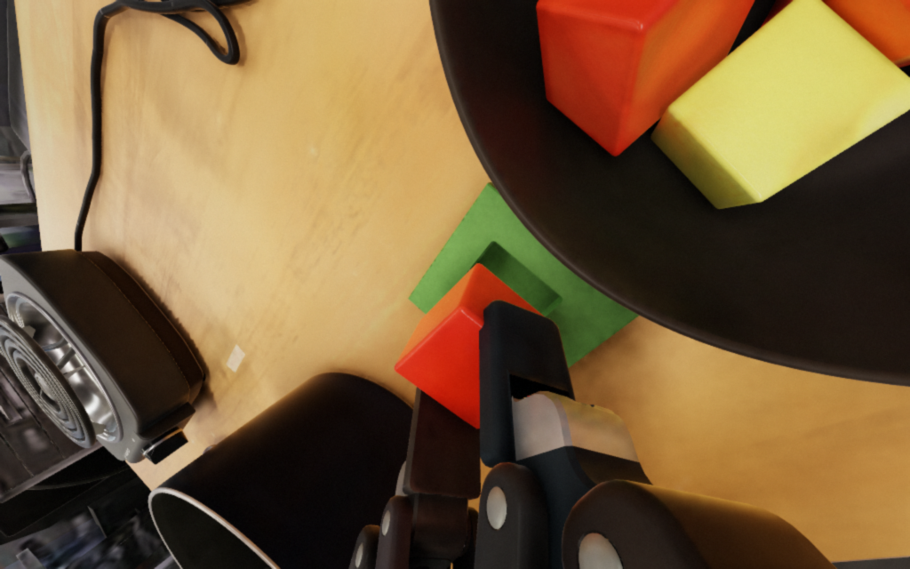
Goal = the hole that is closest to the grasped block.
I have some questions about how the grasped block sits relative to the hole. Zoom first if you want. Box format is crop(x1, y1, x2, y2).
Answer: crop(390, 210, 620, 440)
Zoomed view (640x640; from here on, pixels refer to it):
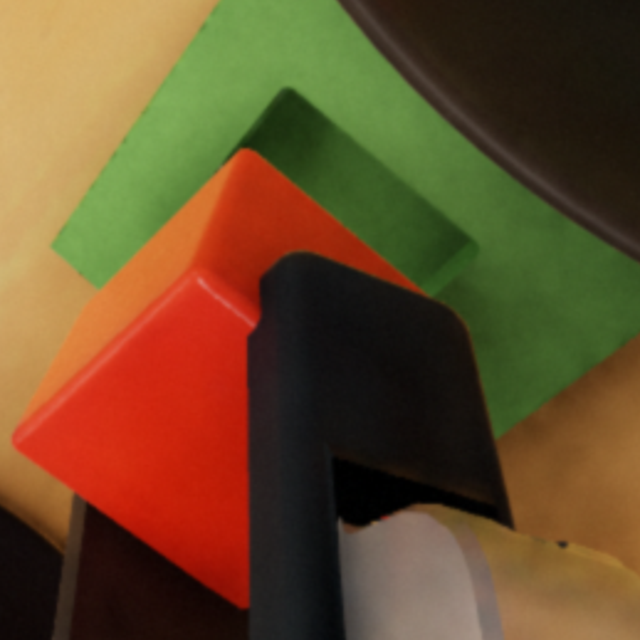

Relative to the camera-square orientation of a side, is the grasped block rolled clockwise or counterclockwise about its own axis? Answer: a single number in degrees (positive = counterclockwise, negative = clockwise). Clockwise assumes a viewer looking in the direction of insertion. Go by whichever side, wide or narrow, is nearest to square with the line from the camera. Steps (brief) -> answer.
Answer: Across its leading end, its midline runs from [155, 232] to [362, 396]
Square to the camera, that would run from [131, 279] to [398, 354]
So it's rolled about 29° clockwise
So: -29

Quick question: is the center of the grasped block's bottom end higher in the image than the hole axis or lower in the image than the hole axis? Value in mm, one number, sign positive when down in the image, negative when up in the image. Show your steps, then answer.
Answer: Leading end at [262, 316], hole at [304, 250]
Gap along the axis ≈ 22.3 mm
Pushed straight in, it lands at [305, 251]
Its miss has a component of 0.0 px down in the image
Scale that way ≈ 6.01 px/mm
Offset = 0.0 / 6.01 = 0.0 mm
So: 0.0

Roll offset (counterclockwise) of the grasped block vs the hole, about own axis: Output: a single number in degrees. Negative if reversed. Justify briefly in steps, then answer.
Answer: Across its leading end, its midline runs from [155, 232] to [362, 396]
Matched to the hole, that would run from [148, 240] to [371, 390]
So it's rolled about 5° clockwise
So: -5

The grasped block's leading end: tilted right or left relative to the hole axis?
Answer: left

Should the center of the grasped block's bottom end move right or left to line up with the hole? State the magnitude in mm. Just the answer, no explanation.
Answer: left, 0.2 mm

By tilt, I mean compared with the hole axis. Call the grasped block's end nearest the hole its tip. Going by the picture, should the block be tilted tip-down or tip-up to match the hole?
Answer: tip-down

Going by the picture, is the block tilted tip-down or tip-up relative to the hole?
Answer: tip-up

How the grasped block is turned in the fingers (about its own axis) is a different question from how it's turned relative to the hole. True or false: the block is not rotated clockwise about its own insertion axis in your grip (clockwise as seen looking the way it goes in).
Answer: False

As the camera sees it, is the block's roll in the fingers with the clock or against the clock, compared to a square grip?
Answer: with the clock
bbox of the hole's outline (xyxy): [151, 82, 485, 399]
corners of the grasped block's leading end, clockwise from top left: [246, 139], [469, 325], [273, 455], [80, 308]
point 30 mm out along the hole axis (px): [241, 344]
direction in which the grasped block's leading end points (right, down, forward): [0.25, -0.51, 0.82]
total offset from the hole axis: 0.2 mm
